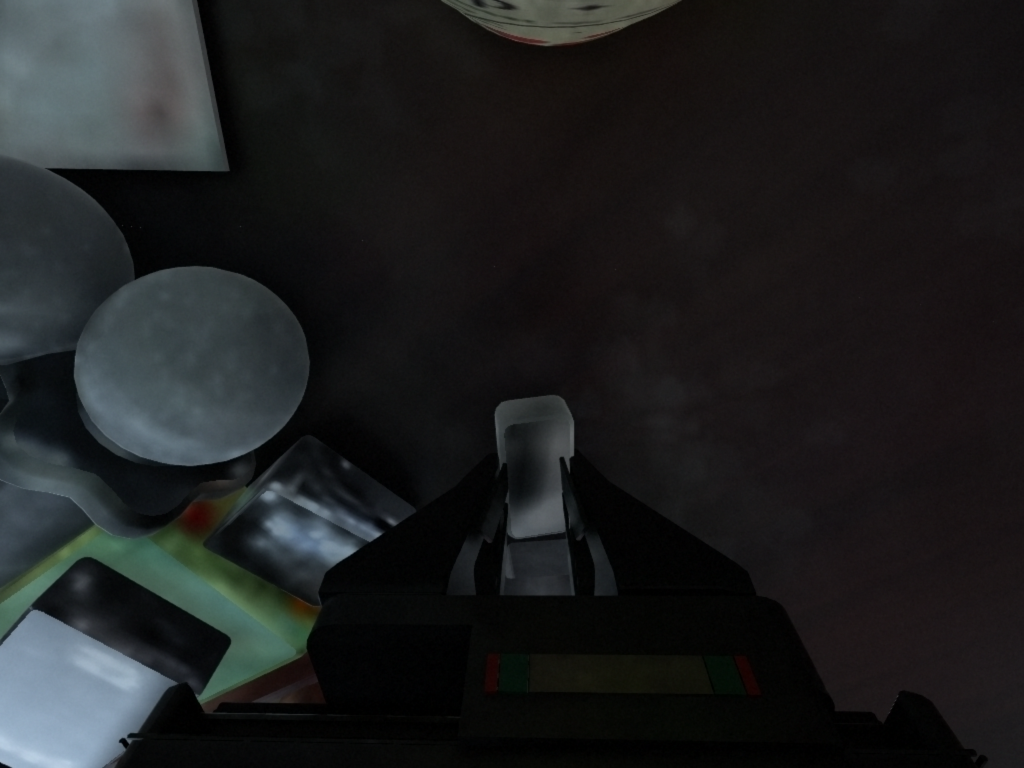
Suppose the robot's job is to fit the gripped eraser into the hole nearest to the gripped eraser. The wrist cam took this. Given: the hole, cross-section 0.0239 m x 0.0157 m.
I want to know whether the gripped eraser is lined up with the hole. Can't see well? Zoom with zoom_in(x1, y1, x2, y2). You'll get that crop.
zoom_in(410, 360, 670, 620)
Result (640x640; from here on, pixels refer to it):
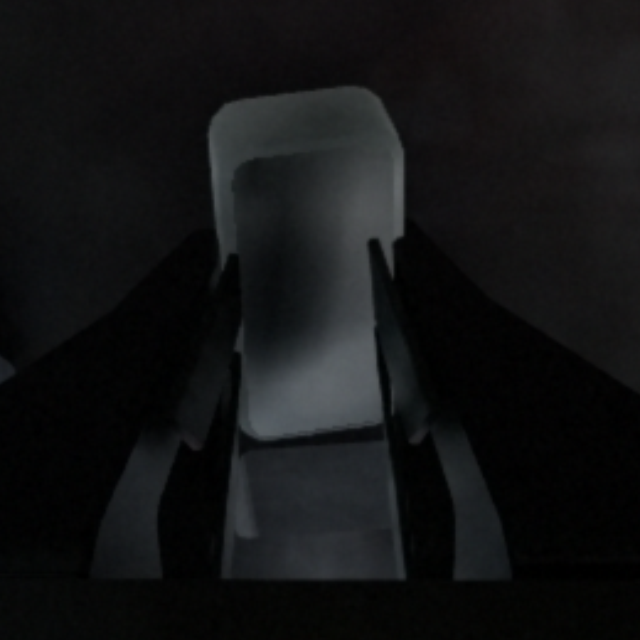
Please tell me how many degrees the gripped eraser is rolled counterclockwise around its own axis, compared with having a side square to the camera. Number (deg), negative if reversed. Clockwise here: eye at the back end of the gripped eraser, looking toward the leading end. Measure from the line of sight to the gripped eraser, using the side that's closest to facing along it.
+8
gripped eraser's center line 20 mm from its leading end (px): (307, 275)
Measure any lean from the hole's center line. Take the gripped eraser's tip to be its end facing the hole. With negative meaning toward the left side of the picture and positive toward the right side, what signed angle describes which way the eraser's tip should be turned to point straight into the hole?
+4°
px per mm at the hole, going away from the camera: 5.6
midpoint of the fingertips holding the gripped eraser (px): (312, 280)
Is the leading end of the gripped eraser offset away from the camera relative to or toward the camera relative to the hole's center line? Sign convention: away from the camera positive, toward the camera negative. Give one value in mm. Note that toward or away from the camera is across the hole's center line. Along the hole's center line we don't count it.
-0.2
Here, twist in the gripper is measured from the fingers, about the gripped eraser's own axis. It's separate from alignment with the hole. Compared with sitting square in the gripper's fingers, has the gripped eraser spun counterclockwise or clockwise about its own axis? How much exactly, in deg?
10° counterclockwise
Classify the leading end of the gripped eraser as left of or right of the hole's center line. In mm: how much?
0.2 mm right
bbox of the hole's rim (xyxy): [234, 438, 418, 538]
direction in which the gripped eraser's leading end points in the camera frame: [0.06, 0.90, 0.43]
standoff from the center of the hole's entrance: 14.9 mm
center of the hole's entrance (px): (324, 487)
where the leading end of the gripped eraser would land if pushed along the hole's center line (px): (326, 487)
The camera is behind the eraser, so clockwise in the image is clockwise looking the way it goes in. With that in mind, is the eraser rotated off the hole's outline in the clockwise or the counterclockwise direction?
It's rotated off in the counterclockwise direction.
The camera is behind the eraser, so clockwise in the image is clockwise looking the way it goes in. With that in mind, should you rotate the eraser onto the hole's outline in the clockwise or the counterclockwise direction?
Rotate it in the clockwise direction.
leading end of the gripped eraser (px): (314, 402)
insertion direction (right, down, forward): [0.13, 0.89, 0.44]
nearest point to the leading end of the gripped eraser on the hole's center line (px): (312, 402)
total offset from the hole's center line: 0.2 mm
